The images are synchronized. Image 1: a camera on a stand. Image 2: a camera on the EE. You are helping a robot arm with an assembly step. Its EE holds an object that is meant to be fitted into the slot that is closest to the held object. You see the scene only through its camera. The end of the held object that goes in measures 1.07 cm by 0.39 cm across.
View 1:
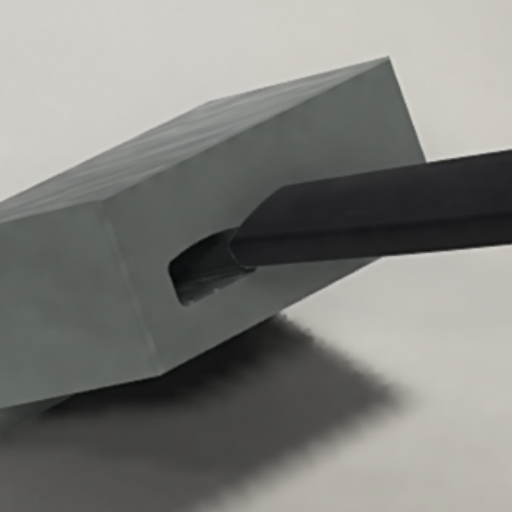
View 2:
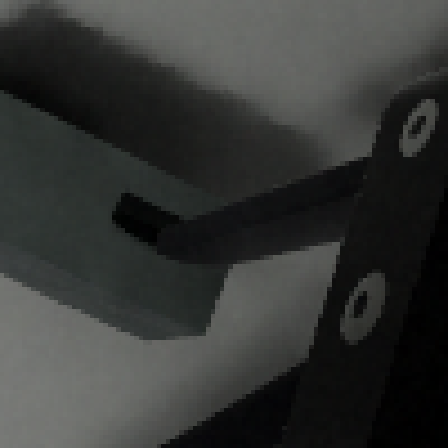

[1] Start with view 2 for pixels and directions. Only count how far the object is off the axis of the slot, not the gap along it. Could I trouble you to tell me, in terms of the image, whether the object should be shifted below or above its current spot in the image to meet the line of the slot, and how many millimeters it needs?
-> Above, 3.9 mm
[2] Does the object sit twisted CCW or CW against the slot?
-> It sits twisted 16° CCW.
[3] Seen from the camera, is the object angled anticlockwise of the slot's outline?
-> Yes
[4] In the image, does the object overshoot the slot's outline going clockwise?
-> No.
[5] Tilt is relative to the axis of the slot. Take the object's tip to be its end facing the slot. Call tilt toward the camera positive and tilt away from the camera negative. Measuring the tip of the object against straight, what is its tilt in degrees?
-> +5°
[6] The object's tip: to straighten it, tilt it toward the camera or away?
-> Away, by 5°.
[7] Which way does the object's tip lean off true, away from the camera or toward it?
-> Toward
